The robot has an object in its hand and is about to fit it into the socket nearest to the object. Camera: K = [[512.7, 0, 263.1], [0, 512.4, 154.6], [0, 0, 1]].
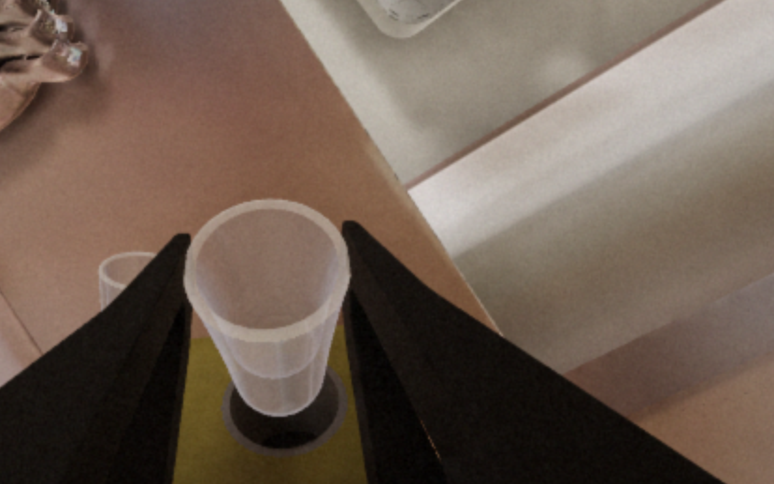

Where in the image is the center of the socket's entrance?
[283, 399]
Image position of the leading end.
[278, 369]
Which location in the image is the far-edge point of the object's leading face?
[273, 328]
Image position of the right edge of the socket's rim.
[338, 391]
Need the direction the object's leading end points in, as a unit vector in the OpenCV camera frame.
[0.07, 0.72, 0.69]
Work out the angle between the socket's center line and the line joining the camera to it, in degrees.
42.7
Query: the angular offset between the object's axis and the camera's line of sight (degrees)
23.9
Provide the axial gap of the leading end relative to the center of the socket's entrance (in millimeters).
10
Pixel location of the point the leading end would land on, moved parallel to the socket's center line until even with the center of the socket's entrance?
[282, 397]
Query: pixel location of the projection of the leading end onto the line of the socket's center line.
[280, 371]
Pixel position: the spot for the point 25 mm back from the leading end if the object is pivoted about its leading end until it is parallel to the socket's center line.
[269, 294]
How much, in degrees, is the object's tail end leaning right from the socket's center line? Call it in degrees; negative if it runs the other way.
+0.3
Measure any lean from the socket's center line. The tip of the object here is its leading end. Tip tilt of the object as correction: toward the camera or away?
As correction, the tip should be tilted 21.5° toward the camera.
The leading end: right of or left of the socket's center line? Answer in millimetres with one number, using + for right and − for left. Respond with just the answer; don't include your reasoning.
0
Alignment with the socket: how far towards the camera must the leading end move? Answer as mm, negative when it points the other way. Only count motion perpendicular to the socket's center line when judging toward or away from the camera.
+1
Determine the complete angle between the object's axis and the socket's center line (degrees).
21.5
